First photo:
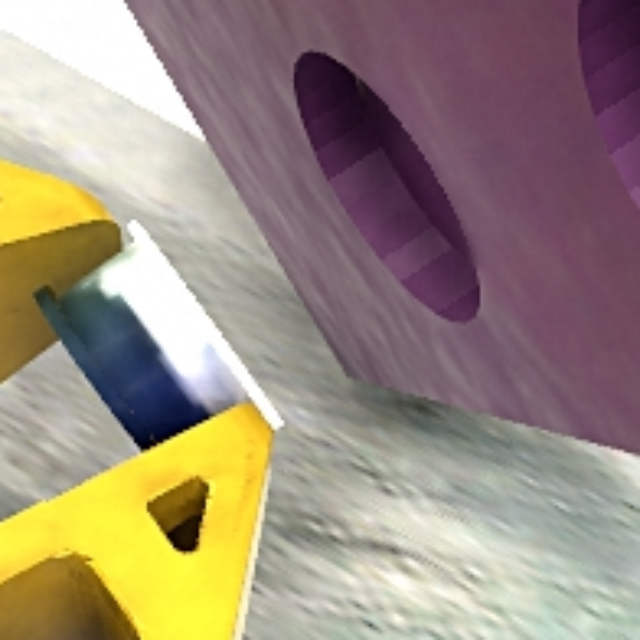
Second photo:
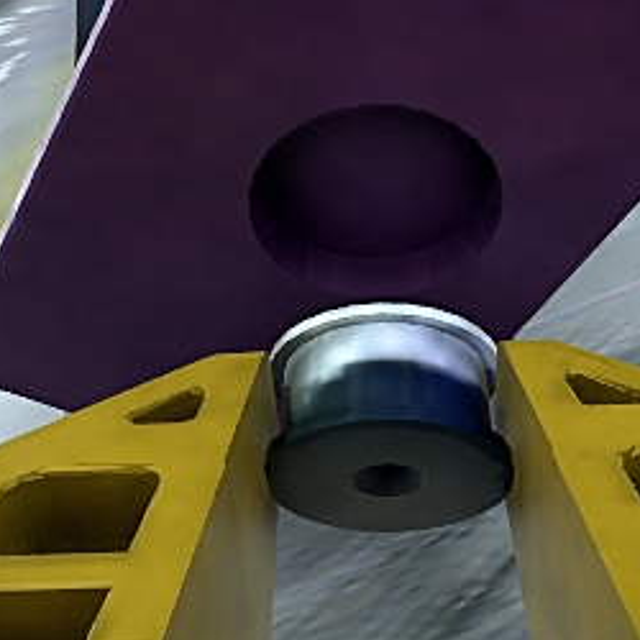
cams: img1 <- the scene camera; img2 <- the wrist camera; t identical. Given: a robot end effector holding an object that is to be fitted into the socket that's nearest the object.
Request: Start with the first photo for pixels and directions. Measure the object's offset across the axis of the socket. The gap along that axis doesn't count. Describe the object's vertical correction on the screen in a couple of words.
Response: Move it up
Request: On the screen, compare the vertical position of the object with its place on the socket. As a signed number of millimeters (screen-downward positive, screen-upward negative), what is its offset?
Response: +1 mm
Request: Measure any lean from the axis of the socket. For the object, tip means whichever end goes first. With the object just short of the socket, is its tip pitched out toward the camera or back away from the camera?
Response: Out toward the camera
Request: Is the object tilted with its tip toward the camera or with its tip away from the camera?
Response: It's tilted 9° with its tip toward the camera.
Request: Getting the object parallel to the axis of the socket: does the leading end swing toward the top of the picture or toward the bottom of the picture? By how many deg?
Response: down, 3°
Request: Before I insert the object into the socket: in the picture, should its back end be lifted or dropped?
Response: Lifted
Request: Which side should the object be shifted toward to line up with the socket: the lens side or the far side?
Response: the lens side
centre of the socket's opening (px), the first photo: (384, 191)
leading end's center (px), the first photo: (210, 322)
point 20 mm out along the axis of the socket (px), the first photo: (197, 312)
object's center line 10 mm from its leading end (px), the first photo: (117, 389)
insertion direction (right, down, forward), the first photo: [0.80, -0.55, 0.24]
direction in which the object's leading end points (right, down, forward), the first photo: [0.80, -0.59, 0.08]
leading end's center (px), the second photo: (384, 369)
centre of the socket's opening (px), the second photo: (375, 208)
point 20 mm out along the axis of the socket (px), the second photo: (382, 352)
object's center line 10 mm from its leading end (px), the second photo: (387, 471)
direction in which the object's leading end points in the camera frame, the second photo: [0.02, -0.69, 0.73]
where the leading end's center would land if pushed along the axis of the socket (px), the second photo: (377, 231)
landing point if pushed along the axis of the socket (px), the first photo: (383, 210)
